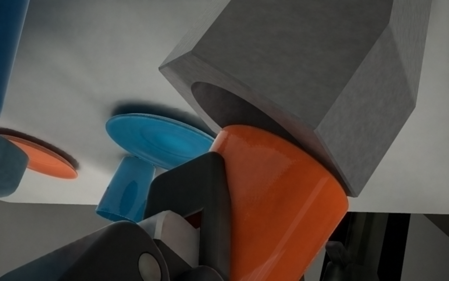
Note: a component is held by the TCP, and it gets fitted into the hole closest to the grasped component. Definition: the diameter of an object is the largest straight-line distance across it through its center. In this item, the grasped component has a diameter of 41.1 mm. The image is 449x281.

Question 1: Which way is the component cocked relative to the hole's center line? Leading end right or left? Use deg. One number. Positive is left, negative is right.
+1
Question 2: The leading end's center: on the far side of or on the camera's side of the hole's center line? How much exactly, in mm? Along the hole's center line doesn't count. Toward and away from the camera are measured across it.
Far side, 2 mm
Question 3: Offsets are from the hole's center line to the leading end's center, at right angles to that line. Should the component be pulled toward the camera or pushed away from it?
pulled
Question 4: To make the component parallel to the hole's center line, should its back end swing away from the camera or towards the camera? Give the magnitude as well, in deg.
Away, 10°
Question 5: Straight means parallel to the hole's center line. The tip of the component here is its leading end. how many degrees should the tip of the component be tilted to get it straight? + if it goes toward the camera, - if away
+10°
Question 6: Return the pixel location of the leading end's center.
(280, 173)
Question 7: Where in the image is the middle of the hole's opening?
(251, 130)
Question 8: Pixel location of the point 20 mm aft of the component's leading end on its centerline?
(242, 232)
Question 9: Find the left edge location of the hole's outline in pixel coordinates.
(190, 88)
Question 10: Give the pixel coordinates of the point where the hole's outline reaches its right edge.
(313, 174)
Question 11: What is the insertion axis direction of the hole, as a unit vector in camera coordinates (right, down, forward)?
[0.58, -0.79, 0.20]
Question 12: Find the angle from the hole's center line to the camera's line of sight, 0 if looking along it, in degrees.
75°
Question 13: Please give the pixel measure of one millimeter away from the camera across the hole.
0.9
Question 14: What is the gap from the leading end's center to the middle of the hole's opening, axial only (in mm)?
5 mm
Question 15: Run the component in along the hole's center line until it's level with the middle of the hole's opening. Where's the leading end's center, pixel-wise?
(289, 160)
